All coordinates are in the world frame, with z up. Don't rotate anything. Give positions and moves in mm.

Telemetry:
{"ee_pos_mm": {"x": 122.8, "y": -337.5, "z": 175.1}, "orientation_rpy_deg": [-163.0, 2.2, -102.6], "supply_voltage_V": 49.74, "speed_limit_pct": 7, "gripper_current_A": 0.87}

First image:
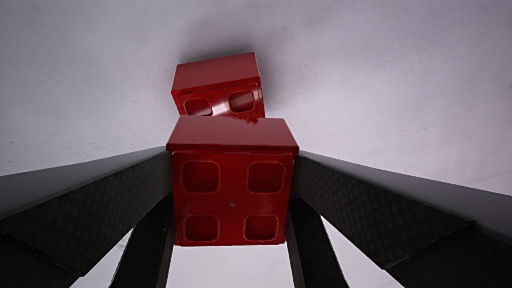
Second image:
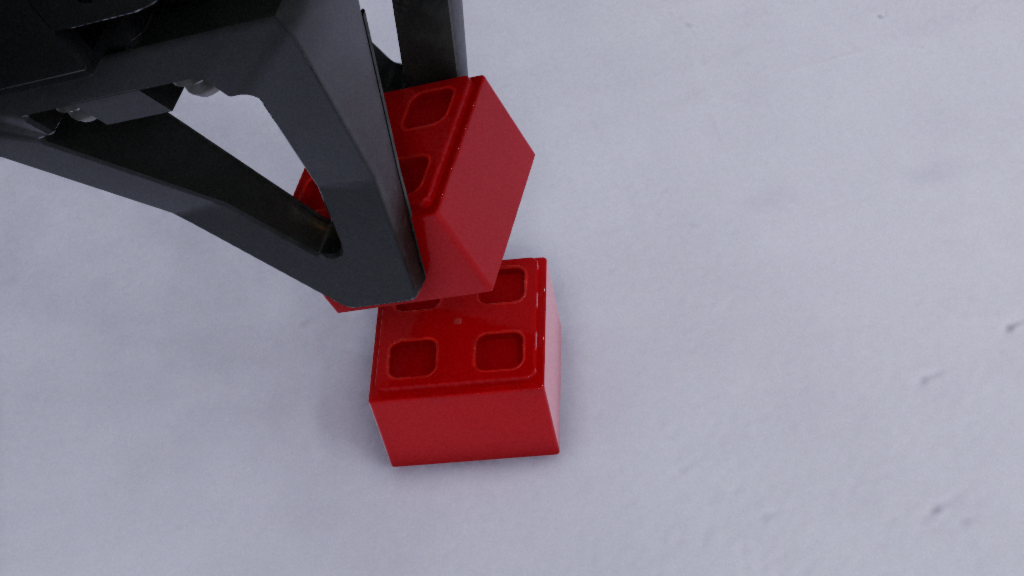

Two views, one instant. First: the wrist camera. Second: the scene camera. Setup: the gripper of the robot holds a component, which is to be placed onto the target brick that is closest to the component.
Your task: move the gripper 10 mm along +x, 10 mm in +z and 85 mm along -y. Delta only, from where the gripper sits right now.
{"x": 10.0, "y": -85.0, "z": 10.0}
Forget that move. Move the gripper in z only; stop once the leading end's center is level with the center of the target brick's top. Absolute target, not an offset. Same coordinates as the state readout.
{"x": 122.8, "y": -337.5, "z": 154.4}
